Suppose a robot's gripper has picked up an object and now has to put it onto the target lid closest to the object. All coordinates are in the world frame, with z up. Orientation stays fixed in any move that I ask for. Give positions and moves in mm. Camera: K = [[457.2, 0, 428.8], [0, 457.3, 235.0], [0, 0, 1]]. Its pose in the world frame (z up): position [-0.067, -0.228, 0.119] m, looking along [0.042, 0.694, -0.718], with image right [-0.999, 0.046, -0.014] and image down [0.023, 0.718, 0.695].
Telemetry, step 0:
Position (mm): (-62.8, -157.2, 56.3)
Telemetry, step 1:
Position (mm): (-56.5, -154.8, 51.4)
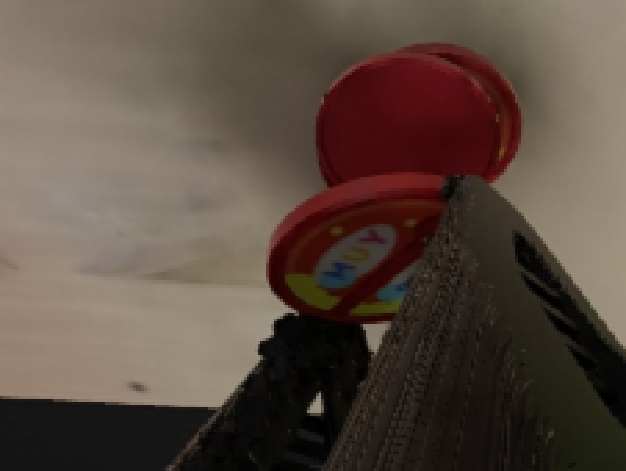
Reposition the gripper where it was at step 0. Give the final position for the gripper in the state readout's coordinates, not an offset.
(-62.8, -157.2, 56.3)
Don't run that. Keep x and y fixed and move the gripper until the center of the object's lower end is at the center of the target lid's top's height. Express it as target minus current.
(0.0, 0.0, -37.4)
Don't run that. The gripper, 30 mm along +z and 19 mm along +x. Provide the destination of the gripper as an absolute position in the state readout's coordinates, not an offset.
(-37.5, -154.8, 81.4)
